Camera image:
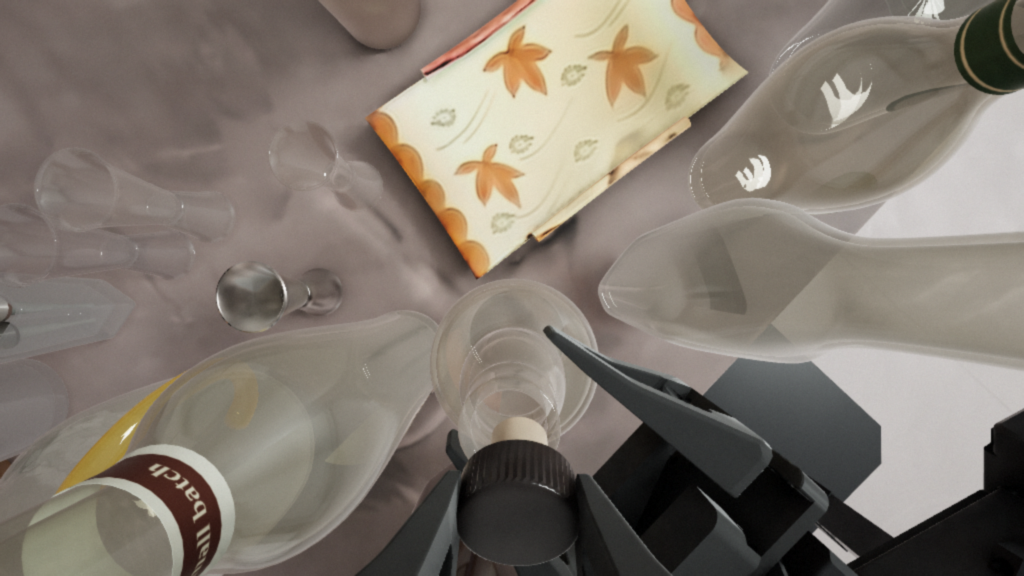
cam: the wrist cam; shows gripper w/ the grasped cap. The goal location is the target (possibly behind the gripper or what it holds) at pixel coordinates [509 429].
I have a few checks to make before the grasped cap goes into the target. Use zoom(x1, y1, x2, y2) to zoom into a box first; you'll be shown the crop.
zoom(410, 336, 650, 576)
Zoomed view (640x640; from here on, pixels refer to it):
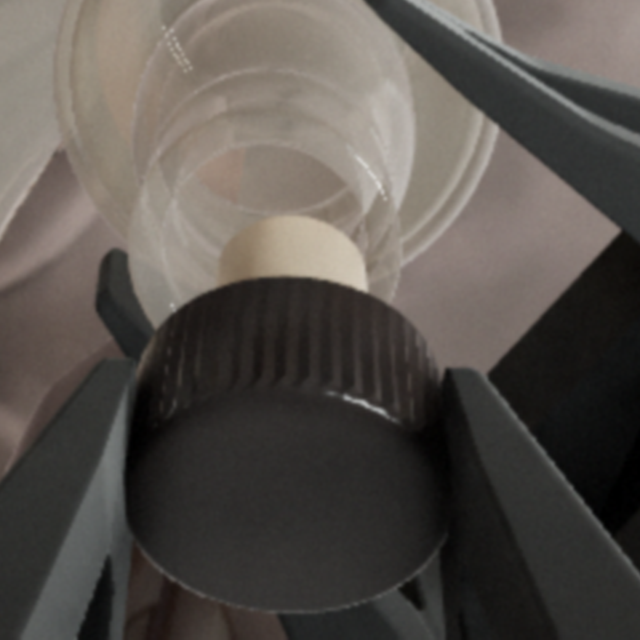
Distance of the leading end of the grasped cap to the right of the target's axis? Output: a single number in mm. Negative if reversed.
3.0
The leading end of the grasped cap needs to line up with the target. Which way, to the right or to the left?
Left
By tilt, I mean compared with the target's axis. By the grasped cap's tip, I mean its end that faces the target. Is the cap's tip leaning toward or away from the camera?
It's leaning toward the camera.
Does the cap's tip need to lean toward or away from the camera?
It needs to lean away from the camera.
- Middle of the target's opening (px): [264, 249]
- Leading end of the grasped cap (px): [291, 267]
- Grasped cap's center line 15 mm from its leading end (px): [288, 387]
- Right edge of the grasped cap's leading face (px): [365, 270]
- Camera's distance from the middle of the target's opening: 13.1 cm
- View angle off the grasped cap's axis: 44.2°
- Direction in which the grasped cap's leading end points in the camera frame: [0.03, -0.42, 0.91]
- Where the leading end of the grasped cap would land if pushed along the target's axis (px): [291, 249]
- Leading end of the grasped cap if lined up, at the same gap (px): [262, 267]
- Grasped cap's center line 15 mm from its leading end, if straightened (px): [290, 328]
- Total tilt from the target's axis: 23.8°
